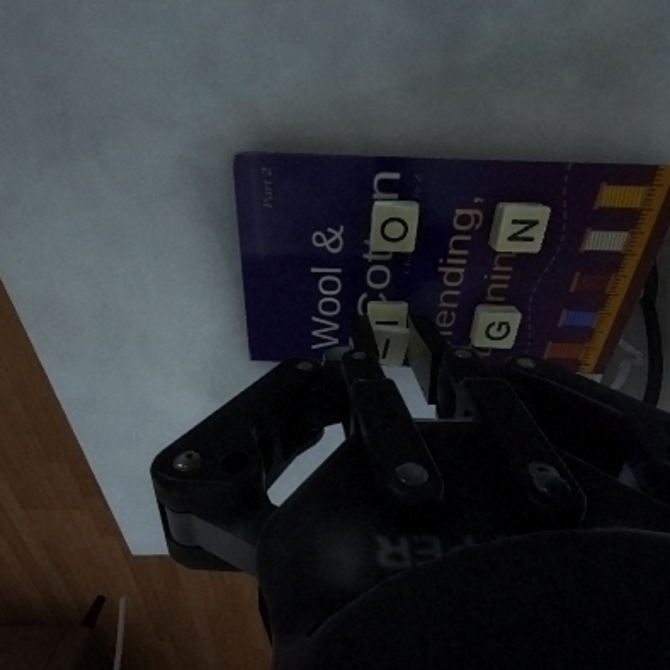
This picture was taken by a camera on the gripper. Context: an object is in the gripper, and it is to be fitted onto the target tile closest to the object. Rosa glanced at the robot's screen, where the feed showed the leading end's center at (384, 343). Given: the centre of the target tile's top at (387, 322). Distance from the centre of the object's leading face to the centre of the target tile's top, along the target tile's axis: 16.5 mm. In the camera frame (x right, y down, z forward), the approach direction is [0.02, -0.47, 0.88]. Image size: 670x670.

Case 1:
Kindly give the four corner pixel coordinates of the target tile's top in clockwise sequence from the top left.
(368, 304), (408, 304), (405, 340), (366, 339)
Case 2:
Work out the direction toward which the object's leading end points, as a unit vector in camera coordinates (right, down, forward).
[-0.02, -0.55, 0.83]
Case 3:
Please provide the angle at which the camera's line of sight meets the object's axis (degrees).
37 deg
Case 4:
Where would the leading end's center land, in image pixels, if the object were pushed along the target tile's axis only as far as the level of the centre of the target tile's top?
(380, 326)
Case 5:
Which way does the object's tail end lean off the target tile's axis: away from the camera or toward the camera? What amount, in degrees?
away, 6 deg
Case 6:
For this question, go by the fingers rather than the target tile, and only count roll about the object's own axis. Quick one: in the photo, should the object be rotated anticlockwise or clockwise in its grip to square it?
It should be rotated anticlockwise in its grip.
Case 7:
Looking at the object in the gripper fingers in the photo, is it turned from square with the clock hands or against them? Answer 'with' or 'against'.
with
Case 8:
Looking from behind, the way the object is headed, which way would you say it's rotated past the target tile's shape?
Clockwise.
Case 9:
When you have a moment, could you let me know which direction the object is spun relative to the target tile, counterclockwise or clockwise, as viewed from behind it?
Clockwise
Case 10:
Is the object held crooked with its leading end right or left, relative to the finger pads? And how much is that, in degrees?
Can't tell exactly from this view: somewhere between 17 deg left and 24 deg right. A closer look or another angle would help.
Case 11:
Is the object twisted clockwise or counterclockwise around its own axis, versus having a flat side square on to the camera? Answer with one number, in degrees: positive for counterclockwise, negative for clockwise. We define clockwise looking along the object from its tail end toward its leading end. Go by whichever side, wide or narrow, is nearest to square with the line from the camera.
-22
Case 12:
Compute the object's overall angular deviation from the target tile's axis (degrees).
6 deg
